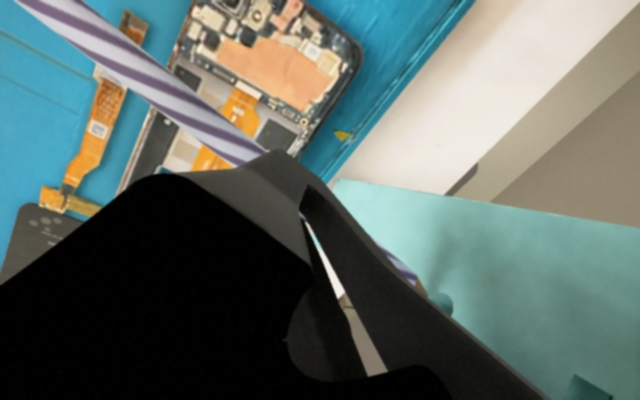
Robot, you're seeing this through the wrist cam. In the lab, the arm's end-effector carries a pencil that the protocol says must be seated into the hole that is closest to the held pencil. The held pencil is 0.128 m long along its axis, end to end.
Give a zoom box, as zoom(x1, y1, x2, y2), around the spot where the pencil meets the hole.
zoom(370, 250, 470, 350)
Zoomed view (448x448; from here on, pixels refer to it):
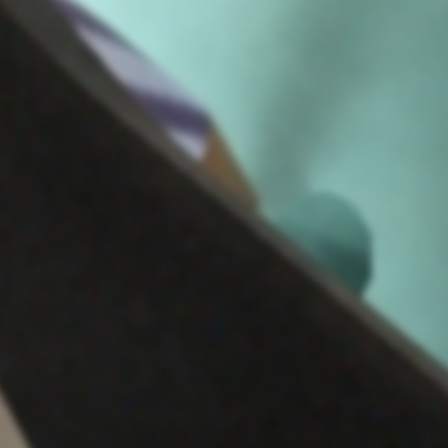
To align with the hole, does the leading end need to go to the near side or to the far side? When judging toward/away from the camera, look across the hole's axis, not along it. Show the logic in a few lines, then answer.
Leading end at [241, 209], hole at [314, 261]
Gap along the axis ≈ 2.9 mm
Pushed straight in, it lands at [272, 222]
Its miss has a component of 52.1 px to the far side
Scale that way ≈ 12.11 px/mm
Offset = 52.1 / 12.11 = 4.3 mm
Answer: Near side
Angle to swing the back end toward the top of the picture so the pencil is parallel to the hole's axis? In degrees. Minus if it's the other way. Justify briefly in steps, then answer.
Leading end at [241, 209]
10 mm back along its center line: [146, 135]
If it were straight, that would be at [130, 162]
The difference has a component of 32.0 px toward the top of the picture
At about 15.88 px/mm, that's 32.0 / 15.88 = 2.0 mm
Its back end leans asin(2.0 / 10) = 12° that way, so its leading end points toward the bottom of the picture
Answer: -12
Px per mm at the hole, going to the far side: 12.6
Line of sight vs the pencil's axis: 45°
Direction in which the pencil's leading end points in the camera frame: [0.72, 0.59, 0.37]
